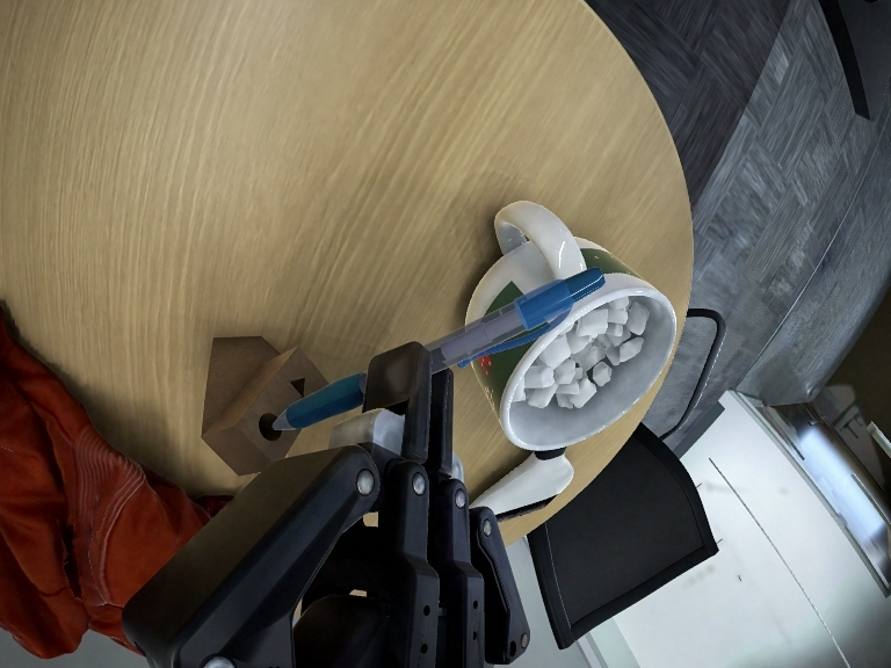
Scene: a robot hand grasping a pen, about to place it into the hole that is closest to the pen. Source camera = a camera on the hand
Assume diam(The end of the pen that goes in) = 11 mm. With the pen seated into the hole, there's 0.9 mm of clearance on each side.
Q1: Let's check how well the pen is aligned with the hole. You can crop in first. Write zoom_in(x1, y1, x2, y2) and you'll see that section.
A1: zoom_in(210, 360, 340, 490)
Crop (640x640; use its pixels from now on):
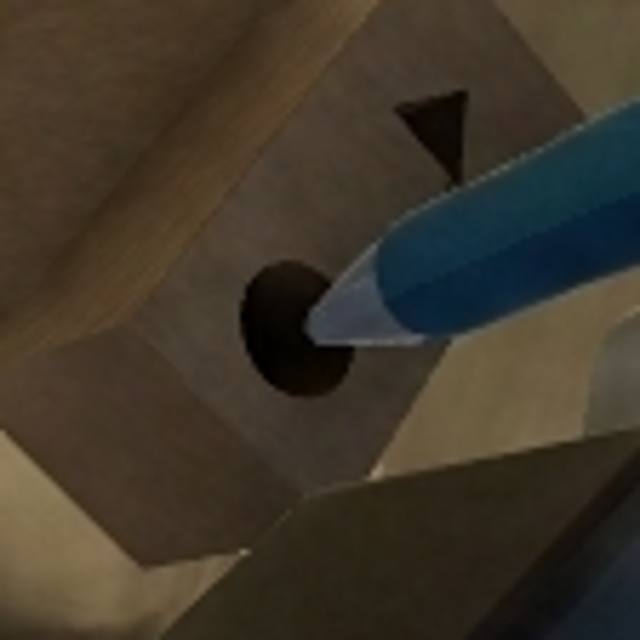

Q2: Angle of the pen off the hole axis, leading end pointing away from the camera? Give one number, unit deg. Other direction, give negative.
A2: -4

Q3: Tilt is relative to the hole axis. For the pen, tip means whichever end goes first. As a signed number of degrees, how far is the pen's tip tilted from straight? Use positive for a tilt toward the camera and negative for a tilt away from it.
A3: +4°

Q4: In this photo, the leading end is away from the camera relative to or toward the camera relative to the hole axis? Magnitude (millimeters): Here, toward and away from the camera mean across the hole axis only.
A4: toward, 4 mm

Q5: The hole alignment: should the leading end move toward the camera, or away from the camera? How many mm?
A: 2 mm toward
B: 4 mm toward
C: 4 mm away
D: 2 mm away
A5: C

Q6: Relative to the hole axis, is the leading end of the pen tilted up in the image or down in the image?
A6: down

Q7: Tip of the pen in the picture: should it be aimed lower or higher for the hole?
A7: higher

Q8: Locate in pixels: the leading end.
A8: (311,331)

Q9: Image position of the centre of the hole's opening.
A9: (298,329)

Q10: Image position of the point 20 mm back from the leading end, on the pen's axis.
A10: (464,264)

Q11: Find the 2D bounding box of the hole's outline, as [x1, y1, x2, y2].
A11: [240, 261, 353, 399]

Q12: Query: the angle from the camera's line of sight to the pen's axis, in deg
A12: 43°

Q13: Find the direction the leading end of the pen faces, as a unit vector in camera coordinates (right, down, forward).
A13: [-0.85, 0.40, 0.34]

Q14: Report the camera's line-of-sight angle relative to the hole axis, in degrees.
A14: 38°

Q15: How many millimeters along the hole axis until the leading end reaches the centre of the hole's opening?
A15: 7 mm

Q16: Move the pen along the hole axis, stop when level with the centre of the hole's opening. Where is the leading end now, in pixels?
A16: (264,346)

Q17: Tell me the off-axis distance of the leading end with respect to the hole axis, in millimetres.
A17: 4 mm
